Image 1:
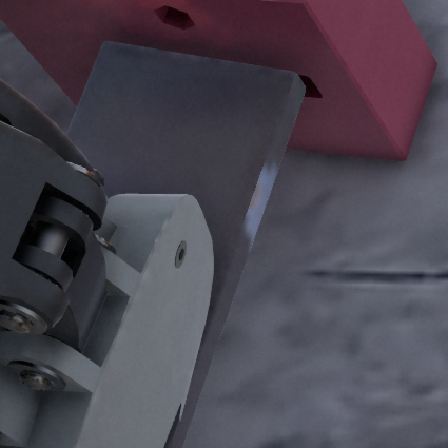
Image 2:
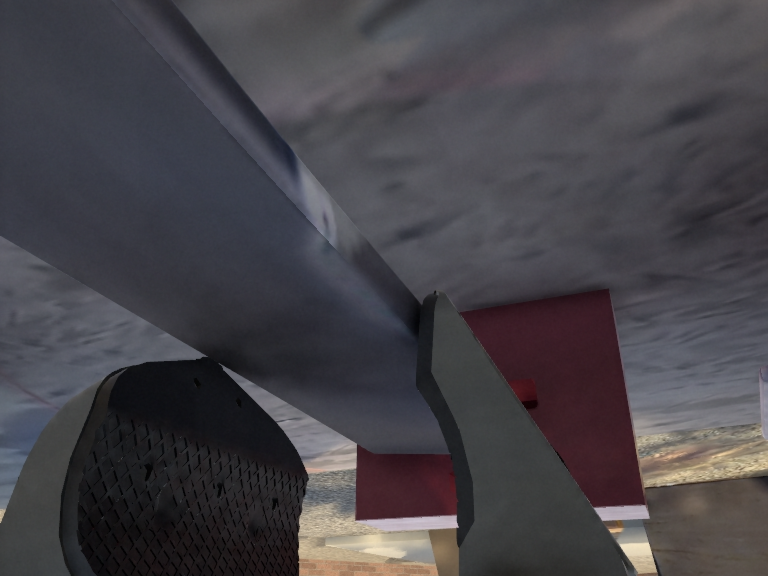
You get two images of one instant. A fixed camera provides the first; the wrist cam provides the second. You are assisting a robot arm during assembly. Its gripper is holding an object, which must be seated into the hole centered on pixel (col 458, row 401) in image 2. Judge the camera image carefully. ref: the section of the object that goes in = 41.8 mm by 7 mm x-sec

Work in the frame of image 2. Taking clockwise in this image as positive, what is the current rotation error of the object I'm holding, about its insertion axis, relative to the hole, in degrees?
+5°
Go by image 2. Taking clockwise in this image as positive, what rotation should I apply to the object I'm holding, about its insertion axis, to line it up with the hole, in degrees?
-5°
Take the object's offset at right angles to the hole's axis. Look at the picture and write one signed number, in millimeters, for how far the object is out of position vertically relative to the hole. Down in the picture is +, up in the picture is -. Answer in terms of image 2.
+11.8 mm
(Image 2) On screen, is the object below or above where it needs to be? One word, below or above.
below
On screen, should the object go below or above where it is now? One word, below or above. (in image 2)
above
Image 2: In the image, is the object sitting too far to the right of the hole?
No
